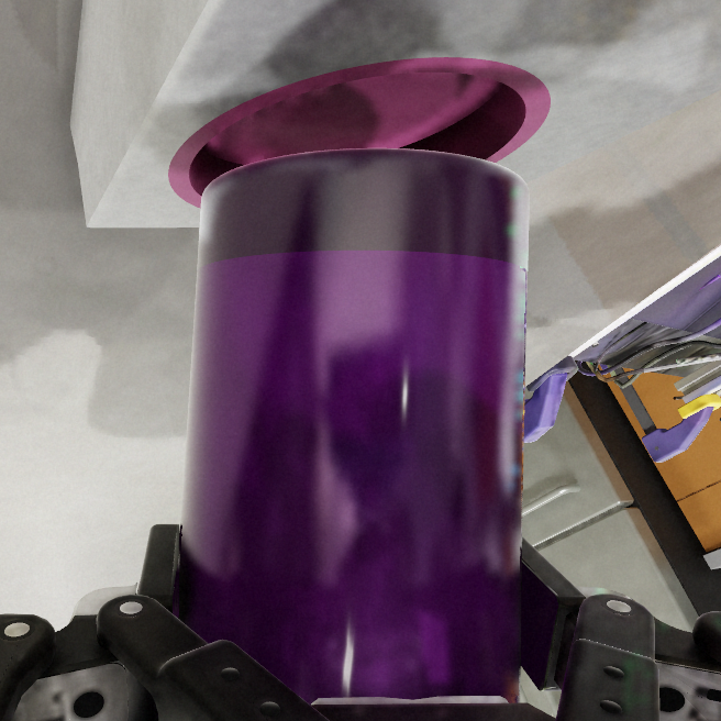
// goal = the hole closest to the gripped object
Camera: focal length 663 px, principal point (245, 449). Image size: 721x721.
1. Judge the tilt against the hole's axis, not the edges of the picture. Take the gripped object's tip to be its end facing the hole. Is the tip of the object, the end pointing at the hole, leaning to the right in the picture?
Yes

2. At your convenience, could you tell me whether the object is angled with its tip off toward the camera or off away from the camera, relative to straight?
Toward

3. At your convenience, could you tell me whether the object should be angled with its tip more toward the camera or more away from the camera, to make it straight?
Away

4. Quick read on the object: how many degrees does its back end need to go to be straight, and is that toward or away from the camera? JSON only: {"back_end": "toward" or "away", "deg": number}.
{"back_end": "toward", "deg": 3}

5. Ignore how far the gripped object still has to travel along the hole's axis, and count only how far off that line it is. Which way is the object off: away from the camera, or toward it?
toward

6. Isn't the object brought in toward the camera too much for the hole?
Yes

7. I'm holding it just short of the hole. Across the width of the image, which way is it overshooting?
To the right.

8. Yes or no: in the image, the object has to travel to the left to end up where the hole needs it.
Yes

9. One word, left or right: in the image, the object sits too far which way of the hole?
right
